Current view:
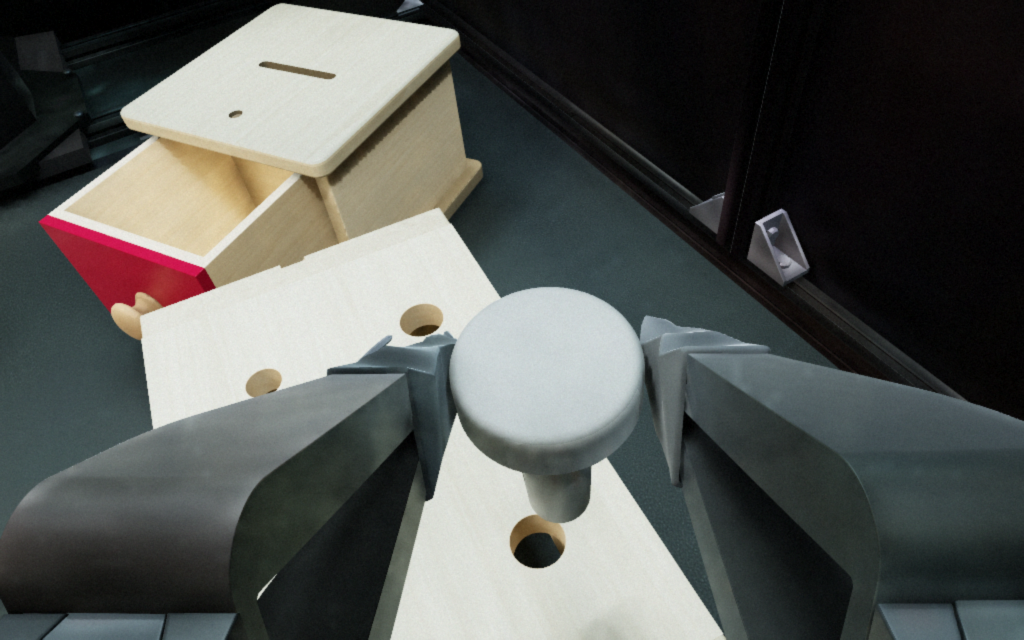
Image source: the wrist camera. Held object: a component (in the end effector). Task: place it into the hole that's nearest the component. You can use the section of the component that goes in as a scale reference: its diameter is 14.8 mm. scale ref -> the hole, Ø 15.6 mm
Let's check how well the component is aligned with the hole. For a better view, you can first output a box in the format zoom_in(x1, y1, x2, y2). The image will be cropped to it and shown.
zoom_in(360, 220, 780, 640)
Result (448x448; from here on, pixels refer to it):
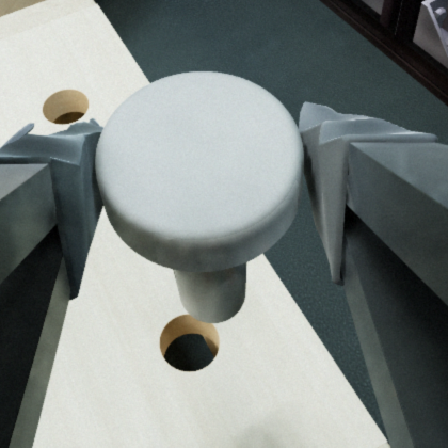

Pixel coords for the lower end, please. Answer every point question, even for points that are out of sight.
(212, 292)

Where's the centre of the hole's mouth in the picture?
(189, 342)

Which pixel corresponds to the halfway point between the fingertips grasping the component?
(199, 130)

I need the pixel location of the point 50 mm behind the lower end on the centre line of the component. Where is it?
(199, 164)

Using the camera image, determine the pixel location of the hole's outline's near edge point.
(192, 371)

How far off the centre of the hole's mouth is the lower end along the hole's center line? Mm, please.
37 mm

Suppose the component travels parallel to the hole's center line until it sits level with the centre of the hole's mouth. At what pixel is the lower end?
(217, 360)

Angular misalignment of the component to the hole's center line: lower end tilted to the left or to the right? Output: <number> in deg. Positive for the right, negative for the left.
0.8

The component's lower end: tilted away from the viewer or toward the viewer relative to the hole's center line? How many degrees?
away, 3.0°

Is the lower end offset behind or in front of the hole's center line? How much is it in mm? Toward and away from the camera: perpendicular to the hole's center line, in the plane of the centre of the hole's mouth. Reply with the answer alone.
in front, 5 mm
